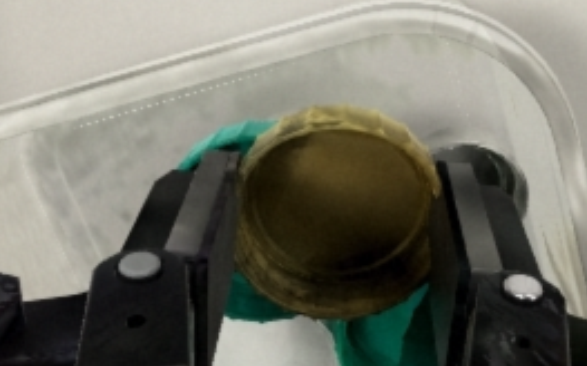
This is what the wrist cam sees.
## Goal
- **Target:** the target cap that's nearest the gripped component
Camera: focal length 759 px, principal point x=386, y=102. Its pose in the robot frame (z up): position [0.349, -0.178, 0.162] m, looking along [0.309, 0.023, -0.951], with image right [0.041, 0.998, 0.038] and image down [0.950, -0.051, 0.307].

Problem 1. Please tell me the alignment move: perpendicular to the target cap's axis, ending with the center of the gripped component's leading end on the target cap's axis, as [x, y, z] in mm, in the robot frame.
[7.5, -16.3, 0.0]
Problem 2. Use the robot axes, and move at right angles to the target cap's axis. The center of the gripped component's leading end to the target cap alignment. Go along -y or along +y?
-y
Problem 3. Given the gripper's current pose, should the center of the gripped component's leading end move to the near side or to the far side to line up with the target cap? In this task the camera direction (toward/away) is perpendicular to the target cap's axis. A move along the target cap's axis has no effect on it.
Far side
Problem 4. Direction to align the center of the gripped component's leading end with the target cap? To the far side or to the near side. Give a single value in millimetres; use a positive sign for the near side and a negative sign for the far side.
-11
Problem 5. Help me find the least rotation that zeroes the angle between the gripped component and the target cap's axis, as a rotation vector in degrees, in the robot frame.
[0, -3, 0]
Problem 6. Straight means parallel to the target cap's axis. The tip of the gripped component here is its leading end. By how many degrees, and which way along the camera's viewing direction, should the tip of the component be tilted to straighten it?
3° away from the camera
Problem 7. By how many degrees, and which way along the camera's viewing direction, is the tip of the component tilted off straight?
3° toward the camera
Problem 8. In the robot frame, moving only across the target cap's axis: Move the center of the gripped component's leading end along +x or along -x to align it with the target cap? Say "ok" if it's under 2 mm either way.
+x
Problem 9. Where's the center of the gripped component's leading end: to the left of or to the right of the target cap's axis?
Right
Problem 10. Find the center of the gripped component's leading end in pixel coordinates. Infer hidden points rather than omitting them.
x=338, y=197
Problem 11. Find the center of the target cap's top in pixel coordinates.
x=258, y=232
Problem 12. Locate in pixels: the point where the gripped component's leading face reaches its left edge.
x=234, y=182
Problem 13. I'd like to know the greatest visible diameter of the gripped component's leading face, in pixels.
207
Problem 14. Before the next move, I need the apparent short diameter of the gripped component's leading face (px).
182
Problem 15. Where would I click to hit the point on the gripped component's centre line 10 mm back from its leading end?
x=337, y=224
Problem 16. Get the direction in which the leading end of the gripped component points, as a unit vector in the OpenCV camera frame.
[-0.04, -0.36, 0.93]
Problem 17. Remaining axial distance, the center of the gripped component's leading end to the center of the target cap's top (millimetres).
2 mm
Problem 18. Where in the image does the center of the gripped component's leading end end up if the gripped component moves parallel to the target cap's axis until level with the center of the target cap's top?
x=338, y=193
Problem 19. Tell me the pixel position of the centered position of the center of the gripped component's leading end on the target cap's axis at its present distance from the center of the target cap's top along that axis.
x=257, y=237
